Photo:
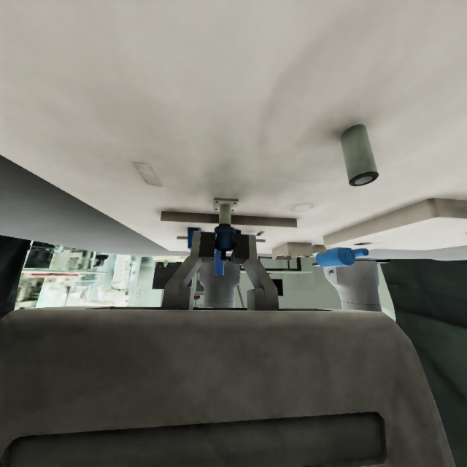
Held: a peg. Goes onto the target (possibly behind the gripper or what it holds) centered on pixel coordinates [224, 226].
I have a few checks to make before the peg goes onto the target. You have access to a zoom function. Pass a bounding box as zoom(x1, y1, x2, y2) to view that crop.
zoom(160, 200, 260, 300)
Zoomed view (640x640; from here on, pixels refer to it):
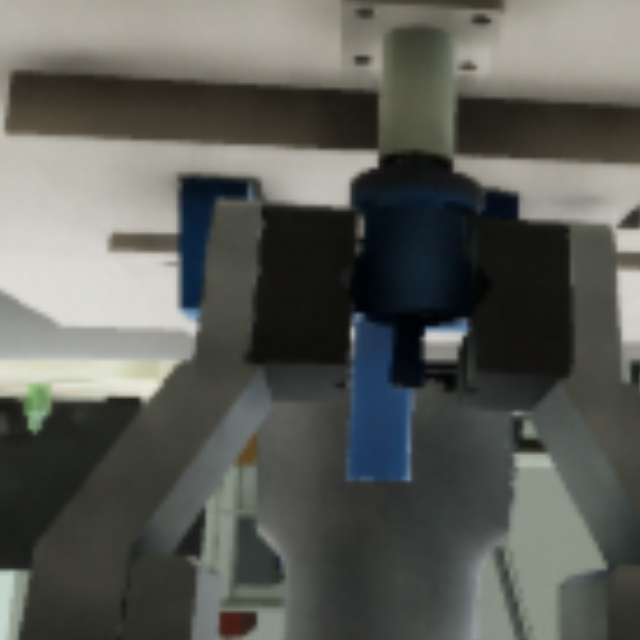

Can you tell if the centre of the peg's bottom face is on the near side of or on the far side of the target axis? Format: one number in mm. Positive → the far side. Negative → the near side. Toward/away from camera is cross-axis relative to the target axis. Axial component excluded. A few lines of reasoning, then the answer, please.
Leading end at [417, 183], target at [416, 168]
Gap along the axis ≈ 1.5 mm
Pushed straight on, it lands at [417, 170]
Its miss has a component of 1.6 px to the far side
Scale that way ≈ 2.78 px/mm
Offset = 1.6 / 2.78 = 0.6 mm
Final answer: 0.6

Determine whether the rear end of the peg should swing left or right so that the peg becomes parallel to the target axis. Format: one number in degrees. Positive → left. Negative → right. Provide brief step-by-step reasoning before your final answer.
Leading end at [417, 183]
20 mm back along its center line: [407, 368]
If it were straight, that would be at [412, 367]
The difference has a component of 4.6 px left
At about 9.63 px/mm, that's 4.6 / 9.63 = 0.5 mm
Its rear end leans asin(0.5 / 20) = 1° that way, so its leading end points right
Final answer: -1

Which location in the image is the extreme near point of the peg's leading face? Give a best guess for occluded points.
[417, 164]

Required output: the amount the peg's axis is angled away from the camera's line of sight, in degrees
75

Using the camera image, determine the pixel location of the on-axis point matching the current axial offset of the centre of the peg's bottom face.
[415, 181]
